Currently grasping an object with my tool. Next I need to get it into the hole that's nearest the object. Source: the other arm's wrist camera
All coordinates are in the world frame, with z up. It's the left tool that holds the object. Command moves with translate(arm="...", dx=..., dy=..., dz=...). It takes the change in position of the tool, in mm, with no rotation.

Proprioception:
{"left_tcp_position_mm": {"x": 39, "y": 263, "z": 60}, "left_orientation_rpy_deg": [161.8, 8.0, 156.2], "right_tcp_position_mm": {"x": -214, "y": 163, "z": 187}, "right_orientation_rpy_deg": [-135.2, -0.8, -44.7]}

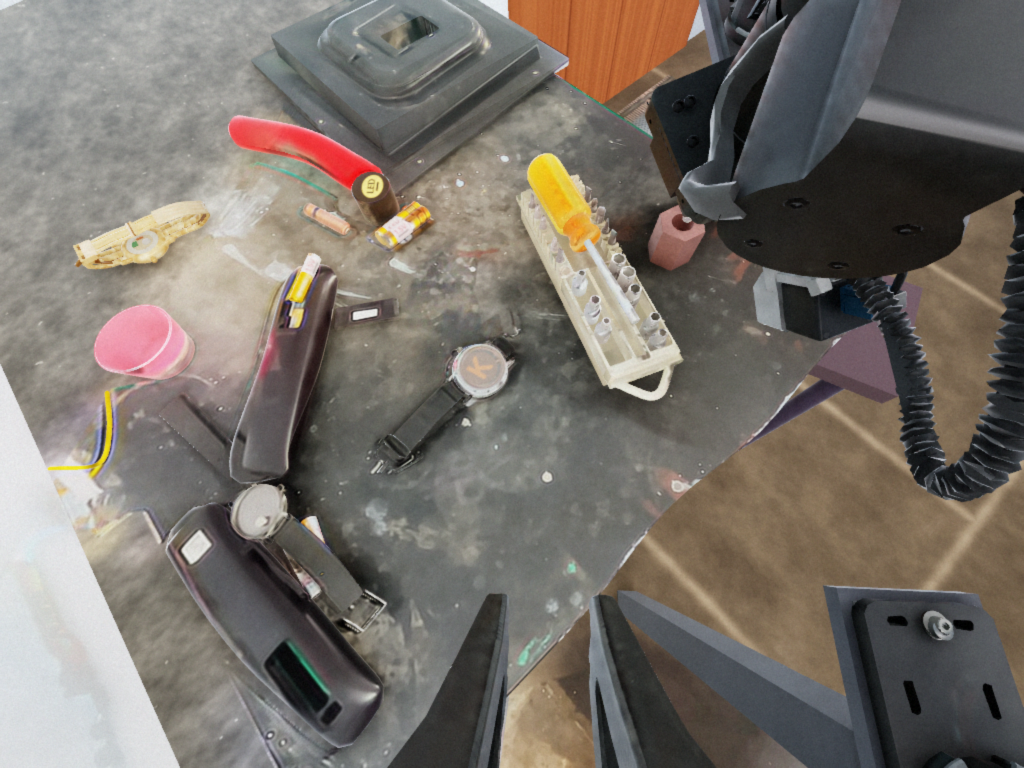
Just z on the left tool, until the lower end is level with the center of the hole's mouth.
translate(arm="left", dx=0, dy=0, dz=-8)
